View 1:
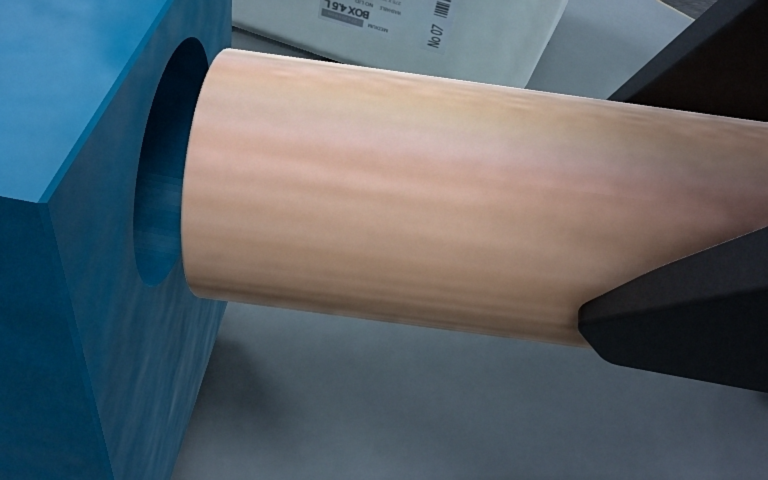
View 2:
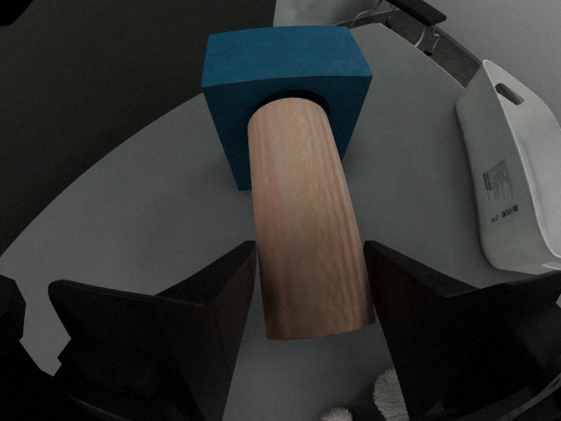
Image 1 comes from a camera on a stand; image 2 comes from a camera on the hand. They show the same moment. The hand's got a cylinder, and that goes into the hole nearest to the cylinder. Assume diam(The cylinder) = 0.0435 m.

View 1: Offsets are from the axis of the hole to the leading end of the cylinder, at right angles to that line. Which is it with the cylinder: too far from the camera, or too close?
Too close to the camera, 4 mm.
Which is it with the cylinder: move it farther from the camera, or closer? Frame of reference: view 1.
Move it farther from the camera, 4 mm.
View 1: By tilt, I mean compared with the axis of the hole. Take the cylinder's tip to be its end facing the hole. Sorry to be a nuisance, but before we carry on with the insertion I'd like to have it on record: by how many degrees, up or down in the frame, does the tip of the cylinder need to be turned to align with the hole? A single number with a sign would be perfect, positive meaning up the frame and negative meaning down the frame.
+3°
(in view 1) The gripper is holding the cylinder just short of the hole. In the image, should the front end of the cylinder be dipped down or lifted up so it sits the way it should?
up
